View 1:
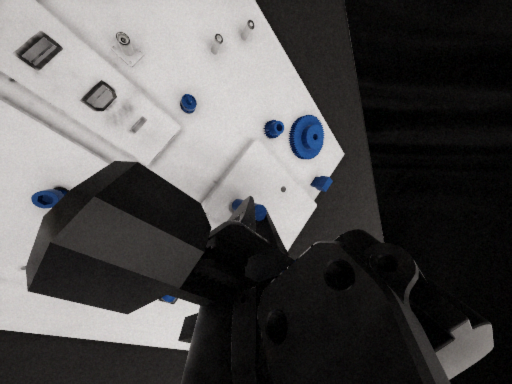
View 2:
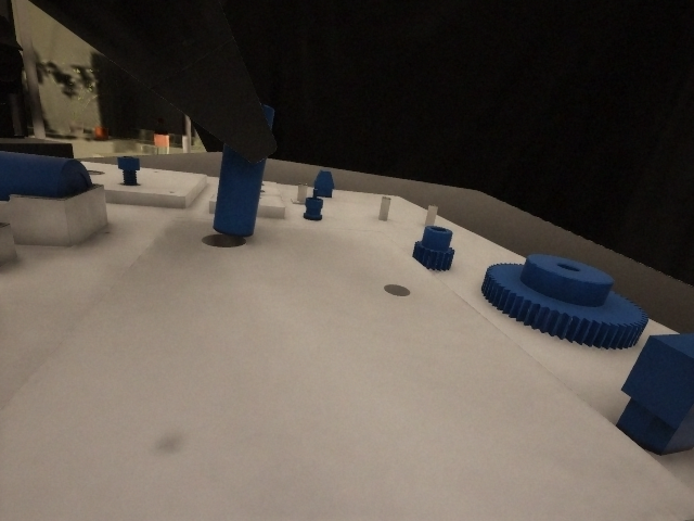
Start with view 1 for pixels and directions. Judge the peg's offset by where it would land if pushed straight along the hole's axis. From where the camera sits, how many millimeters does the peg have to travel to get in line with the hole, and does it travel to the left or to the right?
1.7 mm, to the left

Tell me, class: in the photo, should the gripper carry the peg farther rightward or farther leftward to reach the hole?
It should carry it farther leftward.

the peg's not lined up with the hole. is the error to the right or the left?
to the right

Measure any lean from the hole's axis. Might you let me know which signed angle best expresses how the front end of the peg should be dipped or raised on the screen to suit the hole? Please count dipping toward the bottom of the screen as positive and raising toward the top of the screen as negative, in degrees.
-6°

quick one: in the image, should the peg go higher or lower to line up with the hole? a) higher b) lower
b

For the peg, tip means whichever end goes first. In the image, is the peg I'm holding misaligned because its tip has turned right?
No
